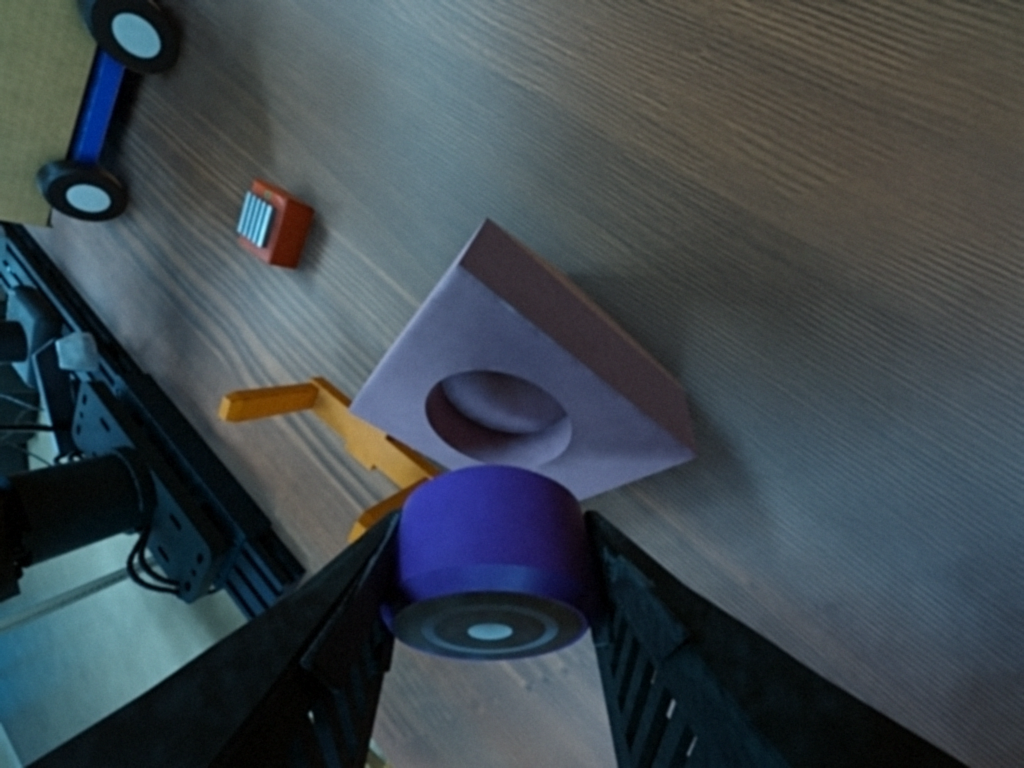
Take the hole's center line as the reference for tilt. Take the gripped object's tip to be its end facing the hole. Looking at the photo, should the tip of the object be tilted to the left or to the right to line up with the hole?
To the right.
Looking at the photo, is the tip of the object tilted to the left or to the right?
To the left.
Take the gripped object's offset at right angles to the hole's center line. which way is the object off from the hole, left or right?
right
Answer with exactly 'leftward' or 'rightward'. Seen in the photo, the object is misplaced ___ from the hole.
rightward
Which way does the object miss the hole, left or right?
right
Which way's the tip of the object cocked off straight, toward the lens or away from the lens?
Away
